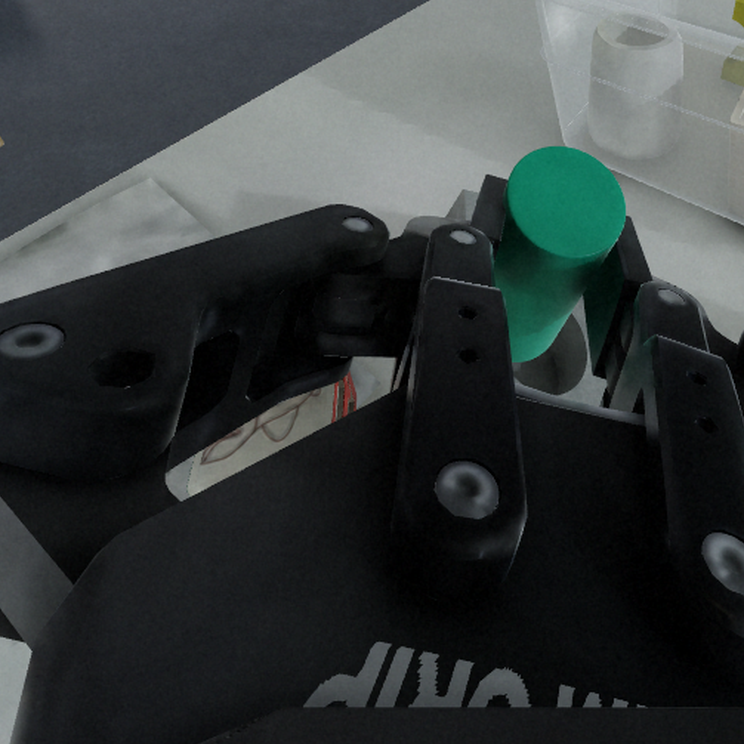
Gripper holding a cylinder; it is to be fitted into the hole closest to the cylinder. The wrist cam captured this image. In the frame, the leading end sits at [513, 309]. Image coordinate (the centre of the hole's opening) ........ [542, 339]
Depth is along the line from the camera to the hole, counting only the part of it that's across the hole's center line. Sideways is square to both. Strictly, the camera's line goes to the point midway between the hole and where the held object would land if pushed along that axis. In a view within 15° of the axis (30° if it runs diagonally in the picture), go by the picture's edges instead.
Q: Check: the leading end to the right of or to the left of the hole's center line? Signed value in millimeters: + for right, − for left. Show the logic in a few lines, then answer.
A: Leading end at [513, 309], hole at [542, 339]
Gap along the axis ≈ 7.4 mm
Pushed straight in, it lands at [502, 323]
Its miss has a component of 41.0 px left
Scale that way ≈ 3.49 px/mm
Offset = 41.0 / 3.49 = 11.7 mm
Answer: -11.7
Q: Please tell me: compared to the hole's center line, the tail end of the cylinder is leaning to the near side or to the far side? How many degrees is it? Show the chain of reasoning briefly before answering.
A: If it were straight, the cylinder would be seen about 40° from end-on
It's seen about 25° from end-on
Its tail end leans 40 - 25 = 15° to the near side, so its leading end points to the far side
Answer: Near side, 15 degrees
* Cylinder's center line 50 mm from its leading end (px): [556, 223]
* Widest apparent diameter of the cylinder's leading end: 102 px
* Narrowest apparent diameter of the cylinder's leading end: 94 px
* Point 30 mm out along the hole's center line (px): [591, 284]
